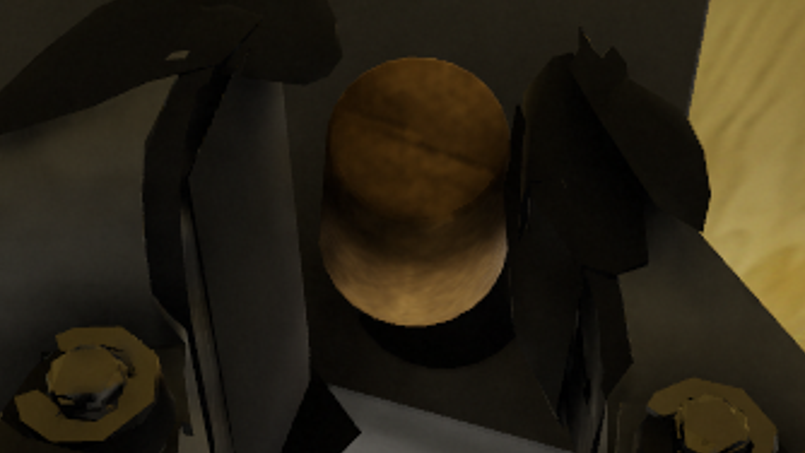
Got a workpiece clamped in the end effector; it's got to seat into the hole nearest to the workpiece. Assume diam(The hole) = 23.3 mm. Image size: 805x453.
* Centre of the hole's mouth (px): (441, 281)
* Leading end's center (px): (413, 234)
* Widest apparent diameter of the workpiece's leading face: 189 px
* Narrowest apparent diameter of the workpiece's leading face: 179 px
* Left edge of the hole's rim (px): (349, 277)
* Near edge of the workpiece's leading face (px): (408, 327)
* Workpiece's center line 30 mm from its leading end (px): (418, 138)
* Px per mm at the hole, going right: 7.8
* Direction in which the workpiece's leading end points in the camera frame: [0.00, 0.41, 0.91]
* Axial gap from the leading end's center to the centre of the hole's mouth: 12 mm
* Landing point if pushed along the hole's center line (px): (412, 281)

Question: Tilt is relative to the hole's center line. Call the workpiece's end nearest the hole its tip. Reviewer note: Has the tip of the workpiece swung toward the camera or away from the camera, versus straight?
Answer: The tip has swung 11° away from the camera.

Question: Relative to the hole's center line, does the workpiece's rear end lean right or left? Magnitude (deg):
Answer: Right, 1°
